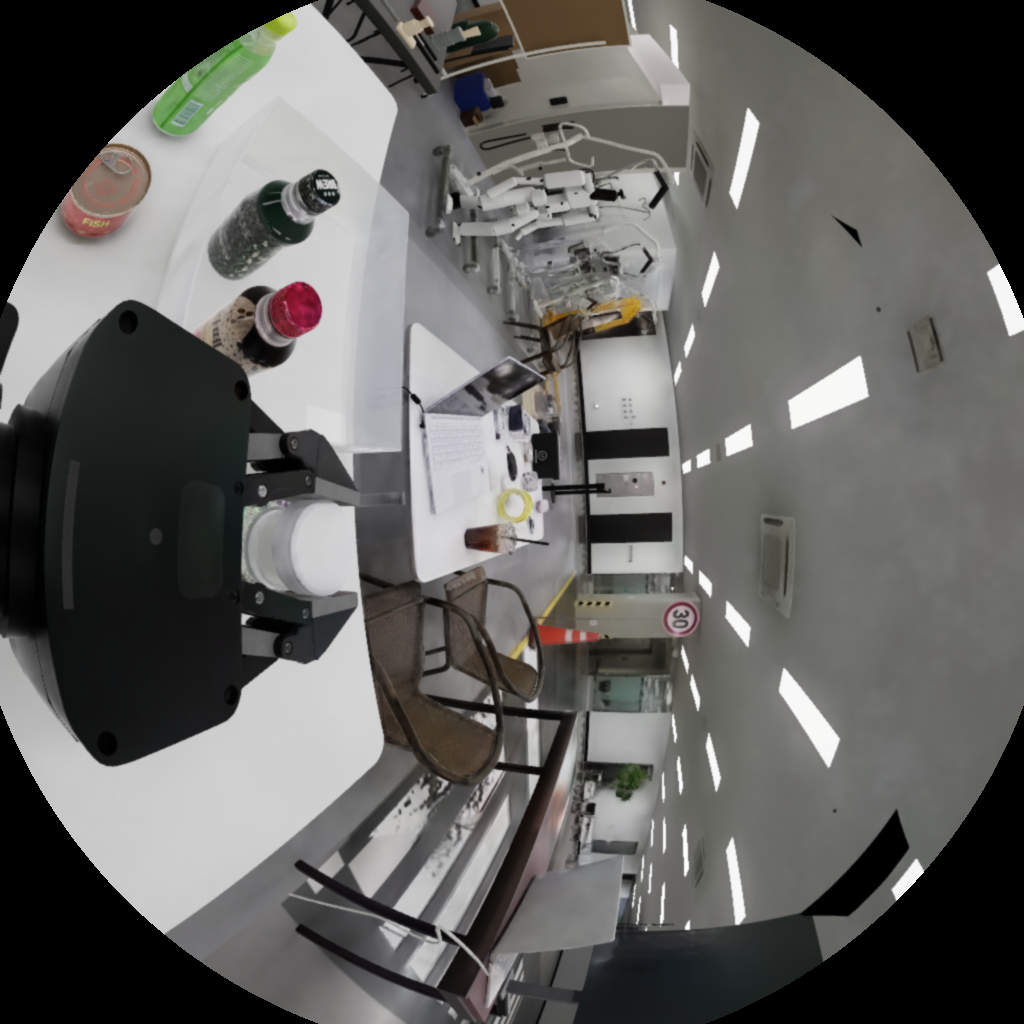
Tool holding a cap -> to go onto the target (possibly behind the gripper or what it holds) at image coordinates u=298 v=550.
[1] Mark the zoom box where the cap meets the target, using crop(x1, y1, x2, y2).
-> crop(210, 450, 380, 620)
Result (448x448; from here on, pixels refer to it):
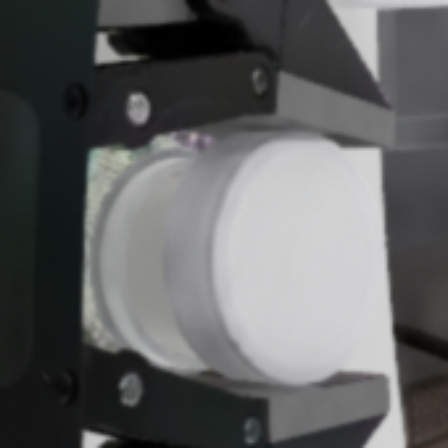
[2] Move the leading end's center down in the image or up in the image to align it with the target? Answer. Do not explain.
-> Down
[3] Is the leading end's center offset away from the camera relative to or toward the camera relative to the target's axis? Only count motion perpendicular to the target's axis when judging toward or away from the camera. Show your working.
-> Leading end at (256, 256), target at (234, 265)
Gap along the axis ≈ 18.2 mm
Pushed straight on, it lands at (188, 253)
Its miss has a component of 46.1 px toward the camera
Scale that way ≈ 4.27 px/mm
Offset = 46.1 / 4.27 = 10.8 mm
So: Toward
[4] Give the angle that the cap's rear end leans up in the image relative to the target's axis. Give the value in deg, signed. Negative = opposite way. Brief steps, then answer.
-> Leading end at (256, 256)
10 mm back along its center line: (299, 258)
If it were straight, that would be at (298, 258)
The difference has a component of 0.3 px down in the image
At about 6.63 px/mm, that's 0.3 / 6.63 = 0.0 mm
Its rear end leans asin(0.0 / 10) = 0° that way
So: 0
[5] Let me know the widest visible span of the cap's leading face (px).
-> 250 px
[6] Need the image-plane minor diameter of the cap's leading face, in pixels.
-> 176 px
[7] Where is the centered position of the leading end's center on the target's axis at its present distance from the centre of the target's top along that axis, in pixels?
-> (303, 268)
